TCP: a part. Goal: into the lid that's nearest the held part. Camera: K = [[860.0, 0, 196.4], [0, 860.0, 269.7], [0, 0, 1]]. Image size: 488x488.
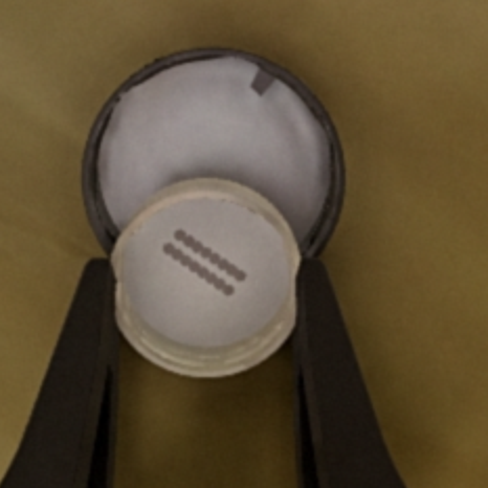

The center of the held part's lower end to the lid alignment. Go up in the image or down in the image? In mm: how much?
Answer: up, 13 mm
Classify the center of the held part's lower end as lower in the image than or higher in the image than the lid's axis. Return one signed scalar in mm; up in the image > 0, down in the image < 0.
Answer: -13
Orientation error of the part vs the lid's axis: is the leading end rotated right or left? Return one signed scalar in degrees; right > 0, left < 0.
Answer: 0
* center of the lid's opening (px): (212, 184)
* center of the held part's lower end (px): (206, 266)
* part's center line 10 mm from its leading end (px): (205, 285)
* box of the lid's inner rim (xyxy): [87, 54, 338, 302]
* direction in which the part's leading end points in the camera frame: [0.03, -0.30, 0.95]
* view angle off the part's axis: 17°
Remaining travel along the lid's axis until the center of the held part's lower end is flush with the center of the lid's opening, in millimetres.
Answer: Can't tell exactly from nearly end-on: probably 0 to 15 mm. A side view would help.
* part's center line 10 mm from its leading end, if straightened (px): (205, 285)
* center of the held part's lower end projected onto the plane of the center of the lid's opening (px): (207, 262)
